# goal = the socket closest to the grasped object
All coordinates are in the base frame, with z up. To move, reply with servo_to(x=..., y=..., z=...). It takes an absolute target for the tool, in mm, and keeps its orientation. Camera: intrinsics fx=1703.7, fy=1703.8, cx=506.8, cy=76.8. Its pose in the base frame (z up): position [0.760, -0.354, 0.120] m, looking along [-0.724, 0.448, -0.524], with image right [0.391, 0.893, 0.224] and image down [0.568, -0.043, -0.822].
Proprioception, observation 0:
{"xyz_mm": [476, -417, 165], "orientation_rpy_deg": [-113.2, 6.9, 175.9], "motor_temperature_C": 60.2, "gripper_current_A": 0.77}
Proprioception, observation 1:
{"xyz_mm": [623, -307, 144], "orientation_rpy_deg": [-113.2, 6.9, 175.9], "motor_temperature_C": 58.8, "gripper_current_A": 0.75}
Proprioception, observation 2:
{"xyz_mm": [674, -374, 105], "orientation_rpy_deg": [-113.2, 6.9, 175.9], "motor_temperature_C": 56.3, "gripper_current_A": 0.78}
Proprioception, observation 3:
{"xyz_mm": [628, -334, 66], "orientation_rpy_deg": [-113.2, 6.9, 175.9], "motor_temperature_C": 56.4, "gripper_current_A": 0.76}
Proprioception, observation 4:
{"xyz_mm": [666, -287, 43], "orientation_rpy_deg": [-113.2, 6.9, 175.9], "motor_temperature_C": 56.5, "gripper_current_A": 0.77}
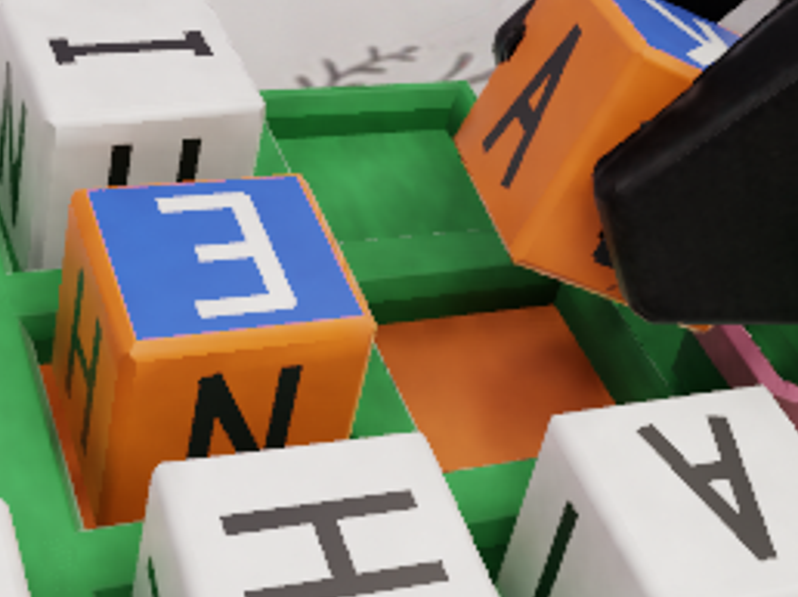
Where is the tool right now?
[666, -287, 43]
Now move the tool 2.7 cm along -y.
servo_to(x=666, y=-314, z=43)
